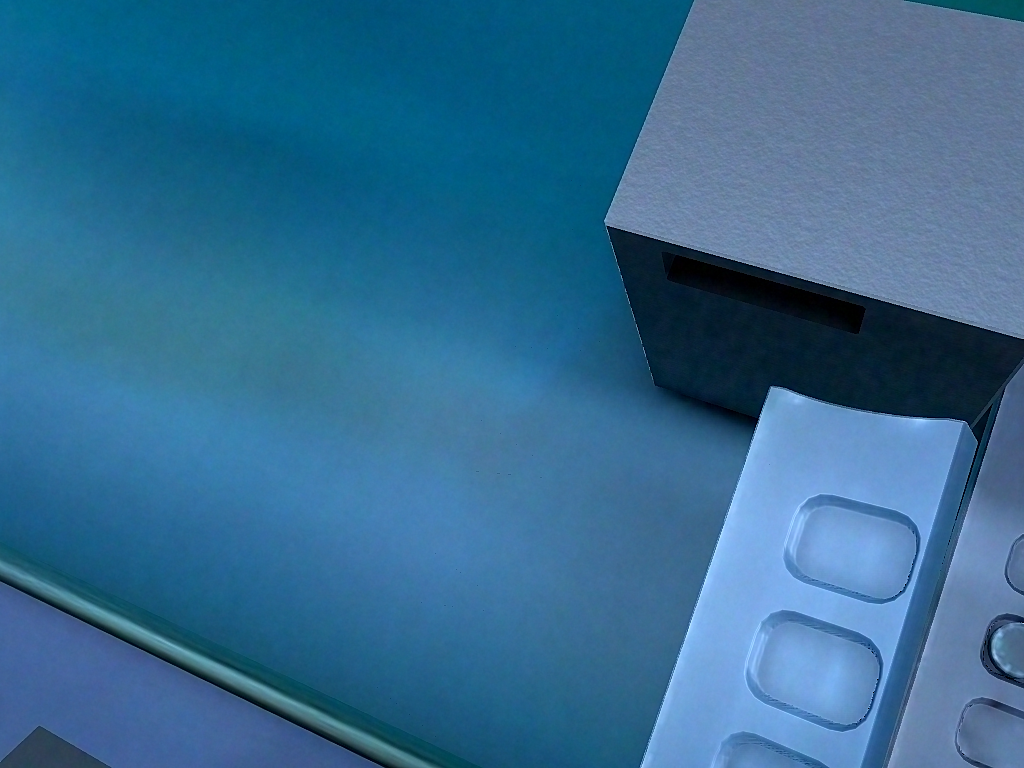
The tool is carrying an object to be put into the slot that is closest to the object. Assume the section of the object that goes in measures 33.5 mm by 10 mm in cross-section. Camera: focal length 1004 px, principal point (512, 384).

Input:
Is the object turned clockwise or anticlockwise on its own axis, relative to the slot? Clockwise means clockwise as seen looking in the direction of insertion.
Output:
Anticlockwise

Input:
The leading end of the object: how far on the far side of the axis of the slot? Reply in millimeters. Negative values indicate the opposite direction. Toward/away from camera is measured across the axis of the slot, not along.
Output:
-4.5

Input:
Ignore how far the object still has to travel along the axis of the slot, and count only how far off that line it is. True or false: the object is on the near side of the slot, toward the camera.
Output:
True

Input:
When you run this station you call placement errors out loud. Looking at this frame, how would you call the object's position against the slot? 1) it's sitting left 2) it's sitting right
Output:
2

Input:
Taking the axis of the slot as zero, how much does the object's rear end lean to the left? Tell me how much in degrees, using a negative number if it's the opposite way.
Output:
-1

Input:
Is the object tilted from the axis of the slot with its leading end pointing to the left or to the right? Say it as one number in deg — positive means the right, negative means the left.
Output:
-1
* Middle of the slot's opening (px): (759, 292)
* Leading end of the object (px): (870, 411)
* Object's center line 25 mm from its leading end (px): (826, 550)
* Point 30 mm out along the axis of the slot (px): (705, 442)
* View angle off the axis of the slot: 69°
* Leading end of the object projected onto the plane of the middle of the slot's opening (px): (899, 324)
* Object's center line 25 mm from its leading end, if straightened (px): (824, 549)
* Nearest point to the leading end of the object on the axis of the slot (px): (730, 373)
